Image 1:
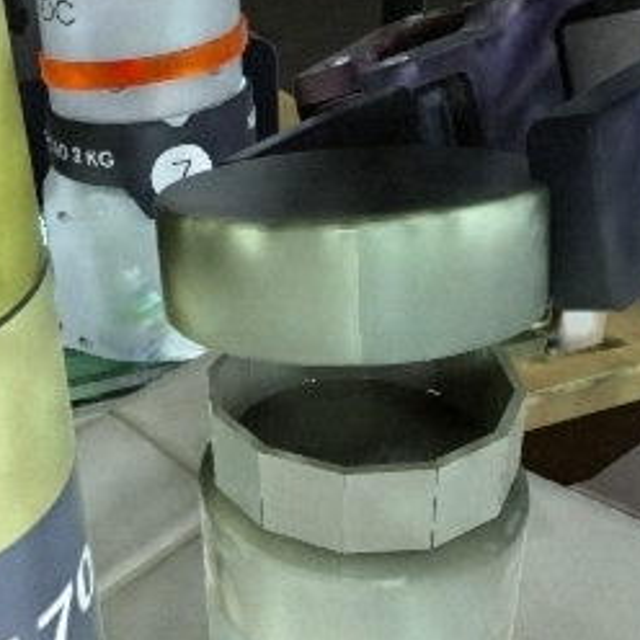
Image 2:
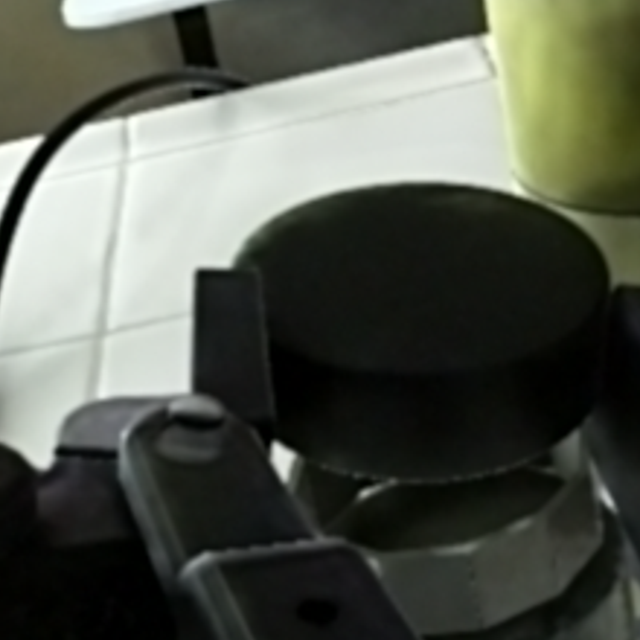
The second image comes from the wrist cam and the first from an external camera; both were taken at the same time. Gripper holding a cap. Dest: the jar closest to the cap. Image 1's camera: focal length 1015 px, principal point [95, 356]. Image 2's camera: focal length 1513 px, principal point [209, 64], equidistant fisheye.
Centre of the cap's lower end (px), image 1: [348, 300]
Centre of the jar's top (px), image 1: [359, 378]
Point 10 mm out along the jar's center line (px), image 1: [360, 308]
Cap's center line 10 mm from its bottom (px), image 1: [345, 216]
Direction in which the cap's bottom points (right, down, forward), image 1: [0.11, 0.94, 0.34]
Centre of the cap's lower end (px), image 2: [418, 370]
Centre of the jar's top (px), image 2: [437, 464]
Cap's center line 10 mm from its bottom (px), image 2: [417, 299]
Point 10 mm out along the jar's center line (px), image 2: [423, 394]
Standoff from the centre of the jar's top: 1.21 cm
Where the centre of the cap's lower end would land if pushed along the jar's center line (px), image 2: [435, 454]
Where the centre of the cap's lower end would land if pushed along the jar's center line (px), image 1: [346, 386]
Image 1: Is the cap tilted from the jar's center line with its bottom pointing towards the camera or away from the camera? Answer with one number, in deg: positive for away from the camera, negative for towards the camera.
-11
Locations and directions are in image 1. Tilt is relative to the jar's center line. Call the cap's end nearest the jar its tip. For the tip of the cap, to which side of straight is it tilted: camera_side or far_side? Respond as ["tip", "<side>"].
["tip", "camera_side"]
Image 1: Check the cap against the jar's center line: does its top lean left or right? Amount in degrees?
Left, 3°
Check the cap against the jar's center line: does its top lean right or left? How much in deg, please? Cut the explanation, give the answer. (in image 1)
Left, 3°
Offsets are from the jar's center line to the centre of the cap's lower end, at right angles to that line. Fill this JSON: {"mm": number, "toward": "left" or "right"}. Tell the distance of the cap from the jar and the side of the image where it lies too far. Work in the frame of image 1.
{"mm": 1.5, "toward": "left"}
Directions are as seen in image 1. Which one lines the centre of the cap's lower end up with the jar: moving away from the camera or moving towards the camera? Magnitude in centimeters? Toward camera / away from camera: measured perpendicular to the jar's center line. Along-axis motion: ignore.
Away, 0.18 cm
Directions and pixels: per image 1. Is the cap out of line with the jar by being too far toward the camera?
Yes
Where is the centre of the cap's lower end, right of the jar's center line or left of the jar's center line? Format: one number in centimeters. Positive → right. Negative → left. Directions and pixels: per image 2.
0.00
